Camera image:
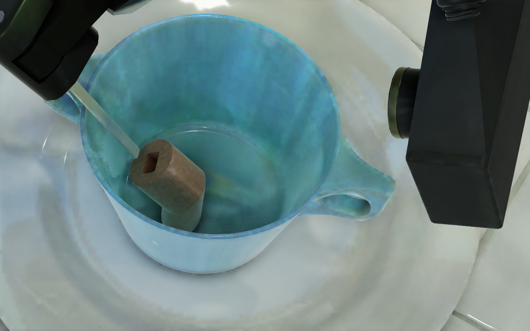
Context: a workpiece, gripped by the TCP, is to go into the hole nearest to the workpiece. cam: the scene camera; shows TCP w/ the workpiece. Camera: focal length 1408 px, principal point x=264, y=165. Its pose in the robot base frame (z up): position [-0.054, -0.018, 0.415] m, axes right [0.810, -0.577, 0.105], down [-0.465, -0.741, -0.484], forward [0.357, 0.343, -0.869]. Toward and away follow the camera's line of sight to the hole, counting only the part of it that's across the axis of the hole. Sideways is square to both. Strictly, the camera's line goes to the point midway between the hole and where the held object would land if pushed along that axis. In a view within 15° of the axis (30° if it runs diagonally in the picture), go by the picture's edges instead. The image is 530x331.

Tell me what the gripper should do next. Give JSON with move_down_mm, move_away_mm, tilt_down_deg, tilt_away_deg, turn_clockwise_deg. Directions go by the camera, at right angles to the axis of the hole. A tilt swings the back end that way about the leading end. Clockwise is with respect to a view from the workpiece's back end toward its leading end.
{"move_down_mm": -0.9, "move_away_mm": -1.7, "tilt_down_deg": 5, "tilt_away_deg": 8, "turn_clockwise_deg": -3}

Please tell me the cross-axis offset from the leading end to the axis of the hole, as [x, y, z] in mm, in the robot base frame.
[0.8, -1.2, 1.3]

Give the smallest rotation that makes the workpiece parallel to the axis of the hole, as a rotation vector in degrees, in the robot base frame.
[-7, -6, 0]

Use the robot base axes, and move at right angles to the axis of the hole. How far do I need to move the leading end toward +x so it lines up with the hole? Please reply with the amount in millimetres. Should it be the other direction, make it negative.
1

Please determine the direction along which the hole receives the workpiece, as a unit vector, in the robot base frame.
[0.45, -0.49, -0.75]
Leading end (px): x=137, y=154
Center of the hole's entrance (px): x=150, y=162
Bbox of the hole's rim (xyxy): [141, 150, 160, 174]
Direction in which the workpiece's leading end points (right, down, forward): [0.44, 0.52, 0.73]
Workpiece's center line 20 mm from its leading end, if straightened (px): x=104, y=126
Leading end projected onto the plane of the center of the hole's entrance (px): x=147, y=162
